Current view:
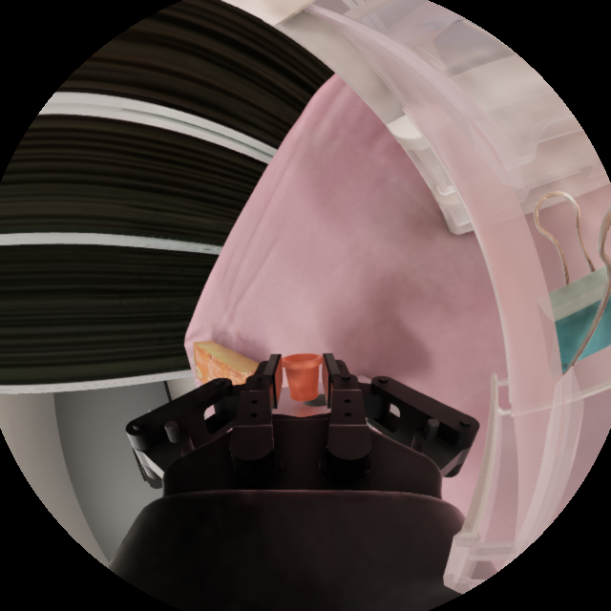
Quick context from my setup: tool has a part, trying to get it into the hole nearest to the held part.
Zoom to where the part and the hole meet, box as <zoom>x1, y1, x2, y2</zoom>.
<zoom>240, 320, 360, 440</zoom>
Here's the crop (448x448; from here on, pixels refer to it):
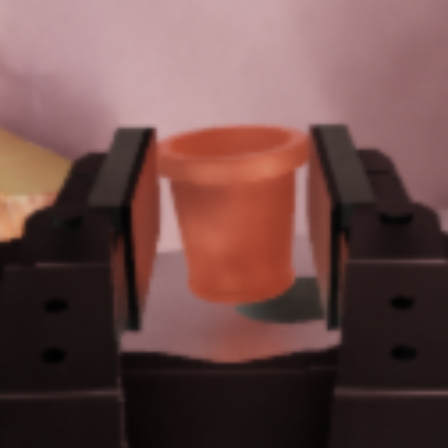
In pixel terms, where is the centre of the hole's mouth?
(299, 298)
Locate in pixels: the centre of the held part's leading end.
(241, 283)
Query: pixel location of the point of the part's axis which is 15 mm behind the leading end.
(235, 213)
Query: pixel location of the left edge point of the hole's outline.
(233, 304)
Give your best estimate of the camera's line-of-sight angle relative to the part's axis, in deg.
67.1
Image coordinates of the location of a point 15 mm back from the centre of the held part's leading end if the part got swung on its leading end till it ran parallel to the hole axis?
(234, 211)
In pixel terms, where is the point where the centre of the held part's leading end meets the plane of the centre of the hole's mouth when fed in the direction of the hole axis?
(244, 312)
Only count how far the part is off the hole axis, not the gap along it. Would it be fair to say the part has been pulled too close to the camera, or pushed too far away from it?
pulled
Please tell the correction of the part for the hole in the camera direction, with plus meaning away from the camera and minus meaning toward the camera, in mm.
+5 mm
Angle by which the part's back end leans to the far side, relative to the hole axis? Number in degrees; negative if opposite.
-3.4
